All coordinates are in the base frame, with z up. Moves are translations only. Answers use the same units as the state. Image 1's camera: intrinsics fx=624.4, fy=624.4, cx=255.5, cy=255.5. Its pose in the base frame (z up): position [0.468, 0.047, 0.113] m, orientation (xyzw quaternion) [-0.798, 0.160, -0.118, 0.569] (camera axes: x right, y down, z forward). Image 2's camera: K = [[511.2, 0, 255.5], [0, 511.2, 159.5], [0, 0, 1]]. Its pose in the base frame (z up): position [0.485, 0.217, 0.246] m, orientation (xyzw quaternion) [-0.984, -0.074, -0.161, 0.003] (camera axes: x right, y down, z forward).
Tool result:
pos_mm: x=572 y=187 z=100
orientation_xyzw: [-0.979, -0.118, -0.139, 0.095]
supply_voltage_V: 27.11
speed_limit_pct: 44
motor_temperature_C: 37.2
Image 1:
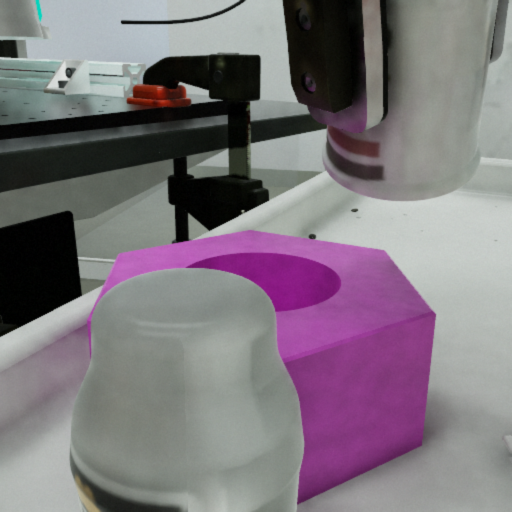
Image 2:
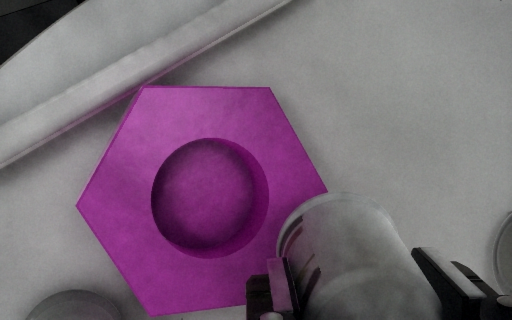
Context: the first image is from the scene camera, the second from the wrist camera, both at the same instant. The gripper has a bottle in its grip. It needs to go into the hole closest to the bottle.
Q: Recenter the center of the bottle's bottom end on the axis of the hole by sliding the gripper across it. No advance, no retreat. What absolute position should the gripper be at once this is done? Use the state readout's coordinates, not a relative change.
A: x=533 y=197 z=100
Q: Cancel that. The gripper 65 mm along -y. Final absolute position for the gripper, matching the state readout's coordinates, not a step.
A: x=572 y=122 z=100
